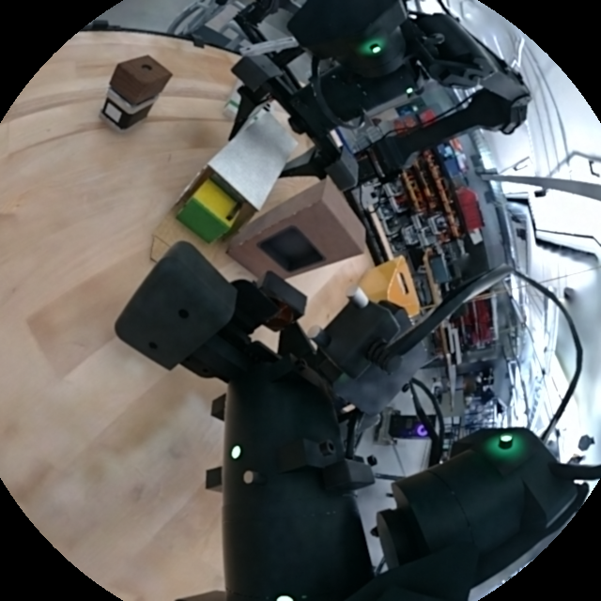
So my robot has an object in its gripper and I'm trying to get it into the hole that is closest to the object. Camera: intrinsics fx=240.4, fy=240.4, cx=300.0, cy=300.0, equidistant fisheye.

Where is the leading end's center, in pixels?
(275, 294)
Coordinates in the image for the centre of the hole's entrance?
(290, 251)
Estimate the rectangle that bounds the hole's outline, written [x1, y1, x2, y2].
[257, 226, 324, 272]
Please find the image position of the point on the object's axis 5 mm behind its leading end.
(274, 299)
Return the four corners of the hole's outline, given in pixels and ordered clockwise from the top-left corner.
(257, 245), (293, 226), (324, 259), (288, 272)
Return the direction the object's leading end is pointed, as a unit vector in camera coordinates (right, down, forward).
[0.16, -0.73, 0.67]
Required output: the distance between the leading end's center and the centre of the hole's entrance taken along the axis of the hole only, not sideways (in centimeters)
3.81
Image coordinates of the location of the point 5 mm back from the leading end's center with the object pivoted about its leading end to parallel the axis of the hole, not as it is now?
(273, 299)
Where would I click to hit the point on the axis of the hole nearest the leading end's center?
(280, 286)
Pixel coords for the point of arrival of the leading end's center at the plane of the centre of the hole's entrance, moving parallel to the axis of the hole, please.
(285, 261)
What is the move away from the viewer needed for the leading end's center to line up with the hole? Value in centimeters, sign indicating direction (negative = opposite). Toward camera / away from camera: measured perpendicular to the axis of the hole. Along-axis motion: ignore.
-1.49
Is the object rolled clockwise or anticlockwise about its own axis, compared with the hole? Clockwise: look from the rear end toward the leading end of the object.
Anticlockwise
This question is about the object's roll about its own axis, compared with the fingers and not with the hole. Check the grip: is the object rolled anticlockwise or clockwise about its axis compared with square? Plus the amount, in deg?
10.0° anticlockwise
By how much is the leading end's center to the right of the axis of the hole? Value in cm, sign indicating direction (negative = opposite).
-0.20
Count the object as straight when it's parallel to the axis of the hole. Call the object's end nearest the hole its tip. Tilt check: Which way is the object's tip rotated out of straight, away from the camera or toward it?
The tip is rotated 12.1° away from the camera.
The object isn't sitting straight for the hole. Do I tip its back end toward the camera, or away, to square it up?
Away
